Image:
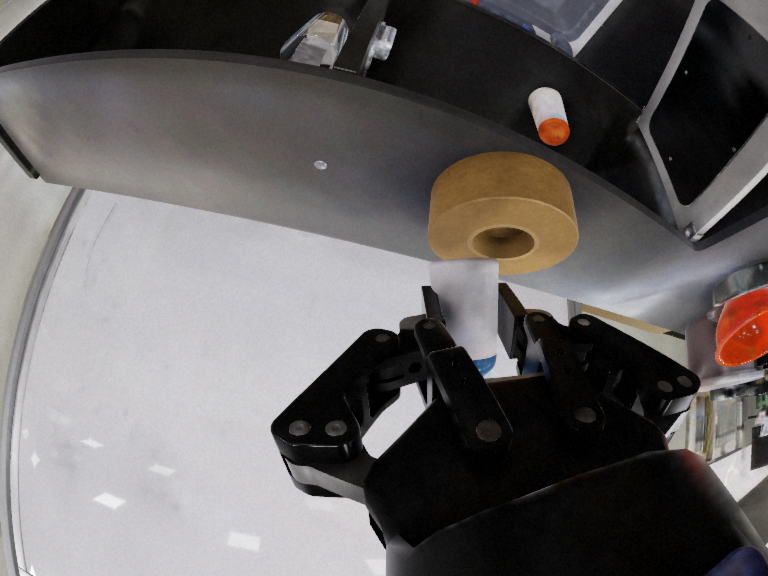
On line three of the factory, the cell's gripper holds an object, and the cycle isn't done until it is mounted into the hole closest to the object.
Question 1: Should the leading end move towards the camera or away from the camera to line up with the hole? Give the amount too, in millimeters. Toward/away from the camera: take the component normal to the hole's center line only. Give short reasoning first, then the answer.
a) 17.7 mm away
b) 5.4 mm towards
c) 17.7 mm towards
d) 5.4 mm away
Leading end at (463, 260), hole at (503, 244)
Gap along the axis ≈ 19.7 mm
Pushed straight in, it lands at (464, 226)
Its miss has a component of 16.8 px towards the camera
Scale that way ≈ 0.95 px/mm
Offset = 16.8 / 0.95 = 17.7 mm
=> a

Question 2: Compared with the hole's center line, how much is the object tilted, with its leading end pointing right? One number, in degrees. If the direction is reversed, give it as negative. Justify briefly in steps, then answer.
Leading end at (463, 260)
30 mm back along its center line: (466, 322)
If it were straight, that would be at (459, 319)
The difference has a component of 5.3 px right
At about 2.09 px/mm, that's 5.3 / 2.09 = 2.5 mm
Its tail end leans asin(2.5 / 30) = 5° that way, so its leading end points left
=> -5

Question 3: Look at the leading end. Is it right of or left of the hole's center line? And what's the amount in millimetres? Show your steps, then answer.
Leading end at (463, 260), hole at (503, 244)
Gap along the axis ≈ 19.7 mm
Pushed straight in, it lands at (464, 226)
Its miss has a component of 38.8 px left
Scale that way ≈ 1.84 px/mm
Offset = 38.8 / 1.84 = 21.1 mm
=> 21.1 mm left

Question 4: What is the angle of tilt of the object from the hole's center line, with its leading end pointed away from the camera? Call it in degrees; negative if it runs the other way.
-22
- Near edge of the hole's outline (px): (505, 227)
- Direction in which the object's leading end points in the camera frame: [-0.05, -1.00, 0.01]
